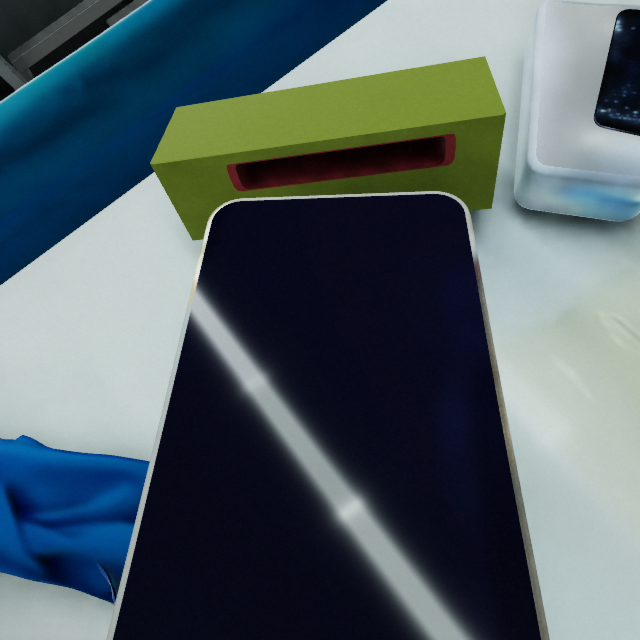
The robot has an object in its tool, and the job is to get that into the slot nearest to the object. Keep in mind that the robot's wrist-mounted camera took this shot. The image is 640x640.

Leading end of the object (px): [336, 204]
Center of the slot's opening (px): [337, 164]
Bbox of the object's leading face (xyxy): [226, 188, 450, 219]
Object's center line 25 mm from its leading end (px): [334, 269]
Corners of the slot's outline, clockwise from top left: [233, 164], [446, 135], [445, 164], [243, 190]
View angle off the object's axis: 44°
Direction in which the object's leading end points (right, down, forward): [0.05, -0.85, 0.52]
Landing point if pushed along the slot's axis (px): [339, 140]

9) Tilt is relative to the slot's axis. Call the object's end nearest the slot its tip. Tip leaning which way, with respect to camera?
Toward the camera.

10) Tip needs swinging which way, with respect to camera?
Away from the camera.

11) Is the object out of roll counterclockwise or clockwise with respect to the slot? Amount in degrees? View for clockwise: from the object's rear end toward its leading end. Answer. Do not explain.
6° clockwise

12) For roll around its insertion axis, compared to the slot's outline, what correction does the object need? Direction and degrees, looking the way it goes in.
Counterclockwise 6°

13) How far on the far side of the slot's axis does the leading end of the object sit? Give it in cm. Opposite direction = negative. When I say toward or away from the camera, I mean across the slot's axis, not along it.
-1.0
